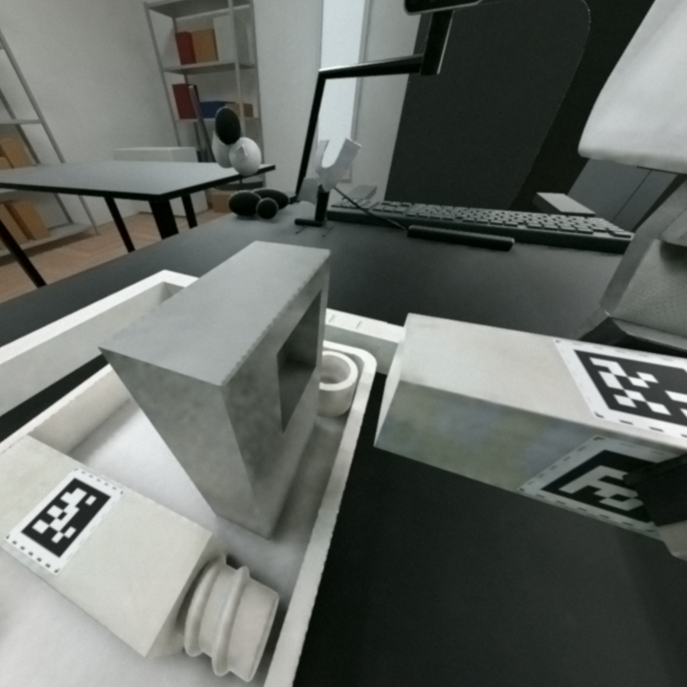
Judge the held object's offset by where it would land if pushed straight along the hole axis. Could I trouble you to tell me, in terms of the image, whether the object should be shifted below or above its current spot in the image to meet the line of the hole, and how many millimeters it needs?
Below, 1.5 mm

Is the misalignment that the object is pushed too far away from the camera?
Yes

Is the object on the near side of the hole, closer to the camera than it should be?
No
